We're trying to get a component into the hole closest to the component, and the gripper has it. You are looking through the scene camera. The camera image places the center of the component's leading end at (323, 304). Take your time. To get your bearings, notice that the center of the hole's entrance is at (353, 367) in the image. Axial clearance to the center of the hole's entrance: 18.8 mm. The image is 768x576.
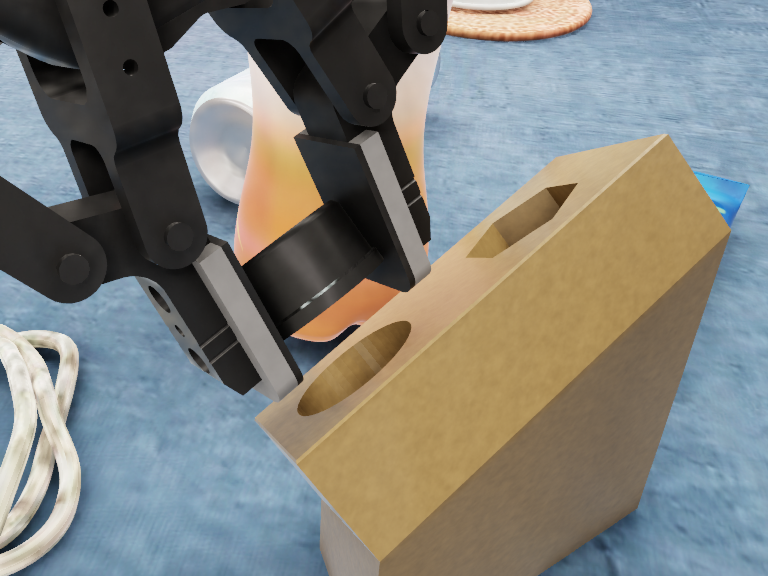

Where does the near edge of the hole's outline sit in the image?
(366, 383)
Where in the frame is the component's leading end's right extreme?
(383, 258)
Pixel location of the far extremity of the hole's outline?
(343, 353)
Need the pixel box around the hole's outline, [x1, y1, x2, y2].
[297, 320, 411, 416]
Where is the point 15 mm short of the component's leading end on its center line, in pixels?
(280, 249)
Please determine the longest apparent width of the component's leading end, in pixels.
152 px
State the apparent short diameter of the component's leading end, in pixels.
11 px
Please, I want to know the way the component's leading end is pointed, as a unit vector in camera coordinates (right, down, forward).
[0.60, 0.79, 0.10]
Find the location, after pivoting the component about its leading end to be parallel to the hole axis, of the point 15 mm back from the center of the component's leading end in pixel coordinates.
(280, 250)
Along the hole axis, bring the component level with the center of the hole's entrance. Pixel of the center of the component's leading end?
(375, 369)
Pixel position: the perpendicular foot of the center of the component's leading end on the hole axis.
(304, 305)
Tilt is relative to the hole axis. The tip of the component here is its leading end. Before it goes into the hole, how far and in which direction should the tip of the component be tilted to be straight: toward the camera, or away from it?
7° away from the camera
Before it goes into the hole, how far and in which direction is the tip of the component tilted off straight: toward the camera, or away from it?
7° toward the camera
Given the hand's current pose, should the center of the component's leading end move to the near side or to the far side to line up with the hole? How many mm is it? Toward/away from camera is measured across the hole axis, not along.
far side, 13.3 mm
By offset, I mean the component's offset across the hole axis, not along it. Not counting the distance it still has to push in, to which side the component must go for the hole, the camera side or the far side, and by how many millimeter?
To the far side, 13.3 mm.
